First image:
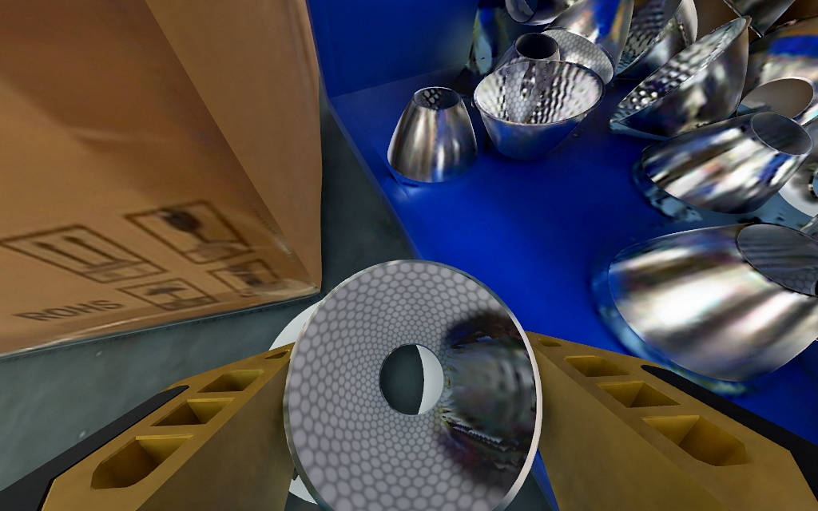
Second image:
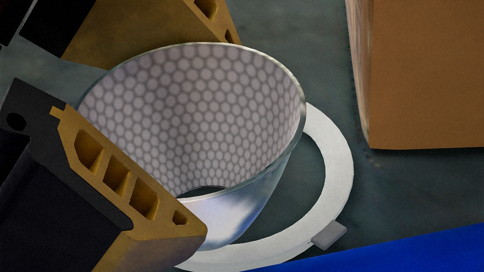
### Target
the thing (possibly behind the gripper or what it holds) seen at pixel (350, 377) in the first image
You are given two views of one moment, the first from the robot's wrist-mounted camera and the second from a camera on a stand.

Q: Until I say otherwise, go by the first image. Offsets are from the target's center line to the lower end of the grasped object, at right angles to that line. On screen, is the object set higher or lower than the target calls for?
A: lower

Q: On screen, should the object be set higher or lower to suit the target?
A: higher

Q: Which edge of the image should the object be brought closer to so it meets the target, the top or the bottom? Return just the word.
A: top

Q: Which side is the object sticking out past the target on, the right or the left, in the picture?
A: right

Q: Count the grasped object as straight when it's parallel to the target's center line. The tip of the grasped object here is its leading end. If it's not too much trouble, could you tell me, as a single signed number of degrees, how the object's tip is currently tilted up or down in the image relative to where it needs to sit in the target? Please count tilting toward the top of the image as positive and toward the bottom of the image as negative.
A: +5°

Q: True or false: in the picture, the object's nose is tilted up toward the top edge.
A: True
